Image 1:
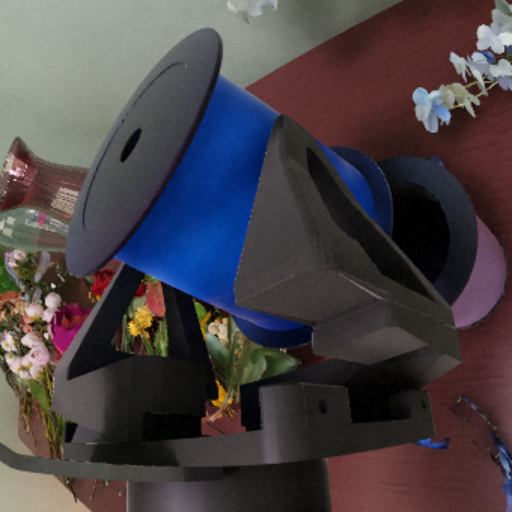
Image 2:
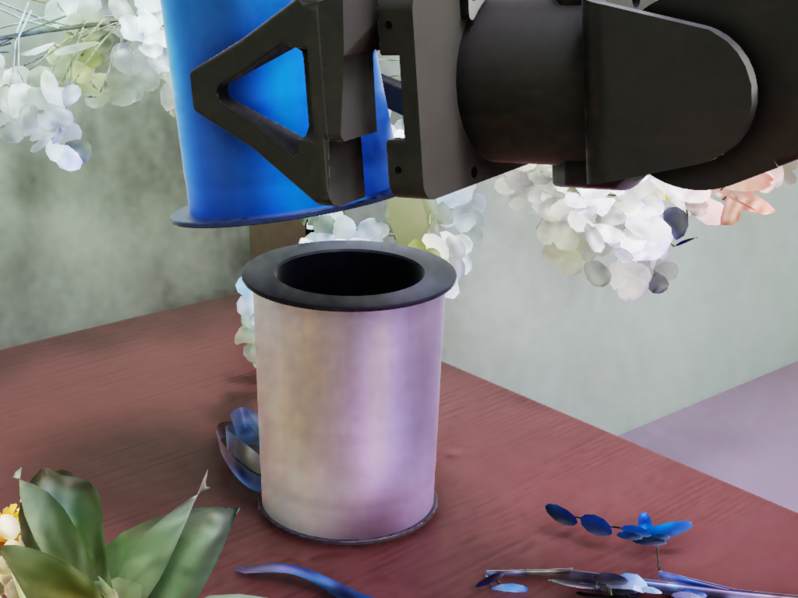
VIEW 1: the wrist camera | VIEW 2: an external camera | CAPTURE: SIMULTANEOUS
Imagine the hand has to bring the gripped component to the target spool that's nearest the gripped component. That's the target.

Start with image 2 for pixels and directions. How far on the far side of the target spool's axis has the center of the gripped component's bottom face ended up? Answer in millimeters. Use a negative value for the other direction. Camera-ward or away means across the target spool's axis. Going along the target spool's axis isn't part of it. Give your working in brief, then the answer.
Image 2: leading end at (296, 200), target spool at (349, 271)
Image 1: leading end at (299, 241), target spool at (389, 242)
Let g be the gap along the axis, d the offset away from image 2's camera, and s the offset to the right in image 2
s ≈ -20.7 mm
In image 2 it looks 27.0 mm out along the axis: 0.95 g + 0.31 d + 0.01 s = 27.0
In image 1 it looks 16.2 mm across the axis (down is positive): -0.99 d + 0.11 s = 16.2
Solving: g = 34.7 mm, d = -18.7 mm
Answer: -18.7
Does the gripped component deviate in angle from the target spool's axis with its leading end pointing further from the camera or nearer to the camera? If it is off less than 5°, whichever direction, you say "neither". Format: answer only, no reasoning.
nearer
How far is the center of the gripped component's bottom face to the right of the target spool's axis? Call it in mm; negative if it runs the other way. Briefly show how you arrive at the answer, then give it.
Leading end at (296, 200), target spool at (349, 271)
Gap along the axis ≈ 34.7 mm
Pushed straight on, it lands at (297, 285)
Its miss has a component of 52.1 px to the left
Scale that way ≈ 2.52 px/mm
Offset = 52.1 / 2.52 = 20.7 mm
Answer: -20.7
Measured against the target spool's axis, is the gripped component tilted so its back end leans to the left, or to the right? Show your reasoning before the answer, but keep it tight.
Leading end at (296, 200)
50 mm back along its center line: (274, 69)
If it were straight, that would be at (296, 69)
The difference has a component of 21.6 px to the left
At about 2.69 px/mm, that's 21.6 / 2.69 = 8.0 mm
Its back end leans asin(8.0 / 50) = 9° that way, so its leading end points to the right
Answer: left
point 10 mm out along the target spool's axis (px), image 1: (379, 238)
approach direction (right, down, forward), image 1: [0.76, 0.25, 0.59]
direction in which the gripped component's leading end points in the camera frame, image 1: [0.77, 0.42, 0.48]
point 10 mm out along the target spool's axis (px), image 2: (349, 247)
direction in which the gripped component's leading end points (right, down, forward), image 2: [0.15, 0.96, 0.22]
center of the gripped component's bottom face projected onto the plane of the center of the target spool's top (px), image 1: (341, 256)
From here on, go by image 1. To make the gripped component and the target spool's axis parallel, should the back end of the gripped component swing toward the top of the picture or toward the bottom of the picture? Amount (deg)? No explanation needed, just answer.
9° down
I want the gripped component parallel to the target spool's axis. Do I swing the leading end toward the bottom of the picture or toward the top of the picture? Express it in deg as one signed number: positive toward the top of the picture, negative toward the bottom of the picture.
9
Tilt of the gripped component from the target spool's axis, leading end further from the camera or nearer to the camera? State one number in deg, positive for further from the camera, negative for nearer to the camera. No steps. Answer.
-8
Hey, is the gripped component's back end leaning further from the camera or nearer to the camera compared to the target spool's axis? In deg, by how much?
8° further
